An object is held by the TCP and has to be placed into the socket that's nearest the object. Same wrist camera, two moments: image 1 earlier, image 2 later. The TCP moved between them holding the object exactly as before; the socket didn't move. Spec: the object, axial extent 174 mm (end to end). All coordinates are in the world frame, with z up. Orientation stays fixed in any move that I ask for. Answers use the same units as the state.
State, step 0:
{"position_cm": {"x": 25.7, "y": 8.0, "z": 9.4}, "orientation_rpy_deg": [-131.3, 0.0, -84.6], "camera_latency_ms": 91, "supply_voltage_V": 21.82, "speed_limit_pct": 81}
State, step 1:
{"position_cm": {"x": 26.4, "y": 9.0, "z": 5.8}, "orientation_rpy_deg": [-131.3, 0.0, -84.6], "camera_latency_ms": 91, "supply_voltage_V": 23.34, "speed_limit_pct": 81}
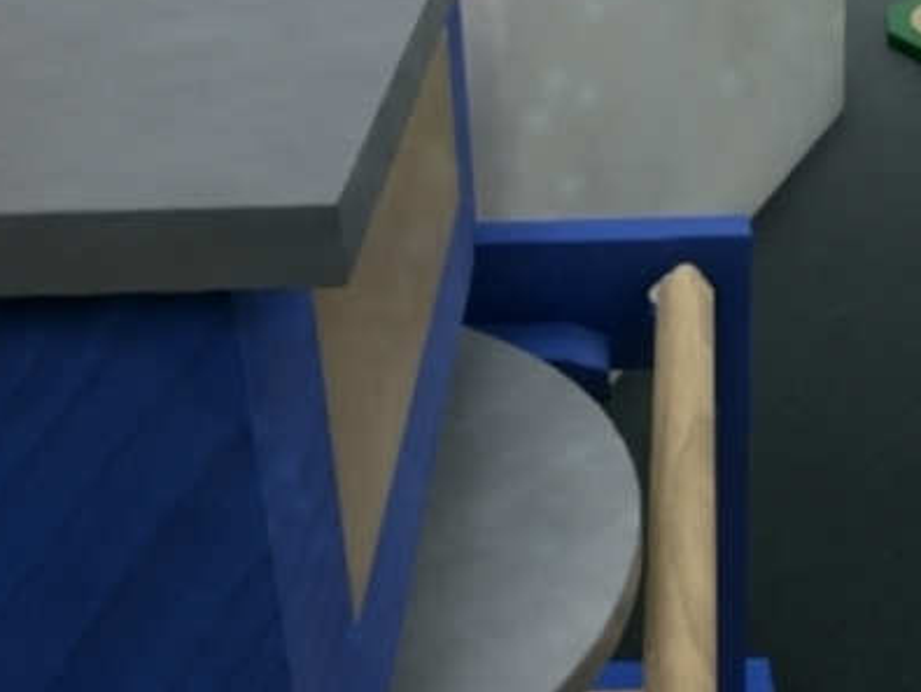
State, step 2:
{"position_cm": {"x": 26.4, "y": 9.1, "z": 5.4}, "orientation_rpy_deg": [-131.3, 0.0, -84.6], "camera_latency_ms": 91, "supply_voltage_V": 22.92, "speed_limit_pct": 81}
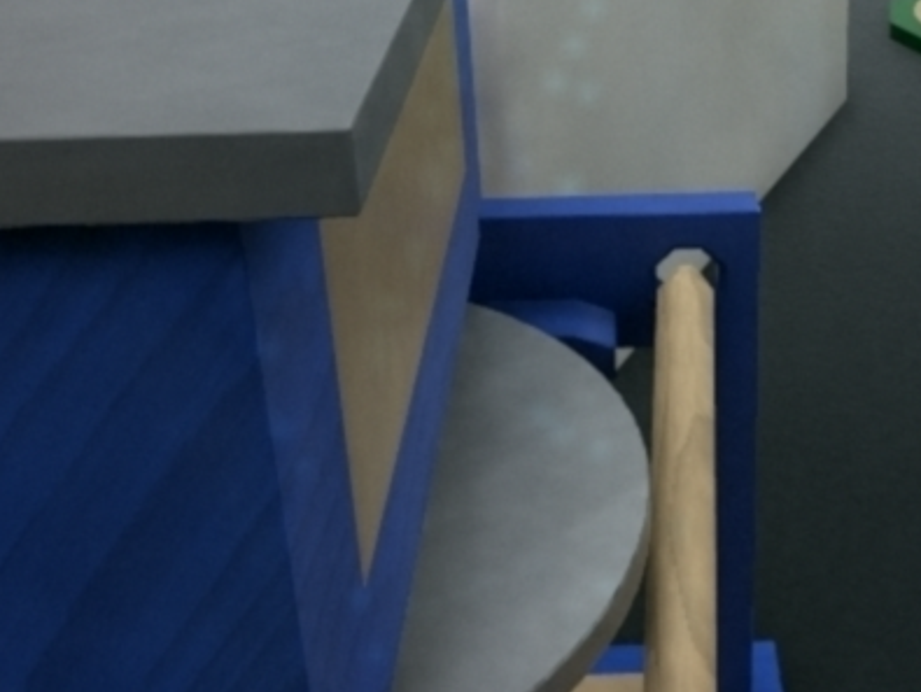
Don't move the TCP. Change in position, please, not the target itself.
{"x": 0.0, "y": 0.0, "z": 0.0}

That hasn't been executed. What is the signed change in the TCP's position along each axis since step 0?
{"x": 0.7, "y": 1.1, "z": -4.0}
